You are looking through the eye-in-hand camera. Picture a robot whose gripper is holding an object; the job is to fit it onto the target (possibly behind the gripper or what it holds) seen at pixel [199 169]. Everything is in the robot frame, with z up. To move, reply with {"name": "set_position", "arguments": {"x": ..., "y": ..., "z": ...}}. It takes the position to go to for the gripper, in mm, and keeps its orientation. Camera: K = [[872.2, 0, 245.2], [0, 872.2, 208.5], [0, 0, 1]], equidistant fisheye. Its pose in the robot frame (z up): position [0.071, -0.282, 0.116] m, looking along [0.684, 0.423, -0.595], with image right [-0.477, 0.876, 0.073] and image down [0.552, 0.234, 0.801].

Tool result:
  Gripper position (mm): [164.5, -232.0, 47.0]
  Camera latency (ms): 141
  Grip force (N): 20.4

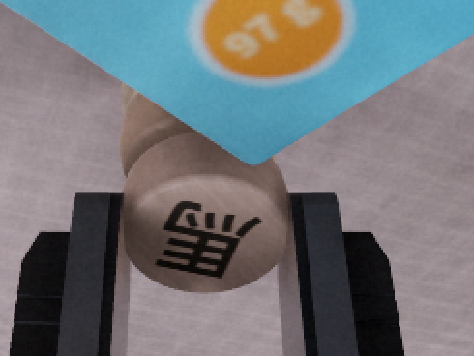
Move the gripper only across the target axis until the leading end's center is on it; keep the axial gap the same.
{"name": "set_position", "arguments": {"x": 167.1, "y": -231.4, "z": 47.0}}

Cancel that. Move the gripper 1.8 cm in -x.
{"name": "set_position", "arguments": {"x": 146.5, "y": -232.0, "z": 47.0}}
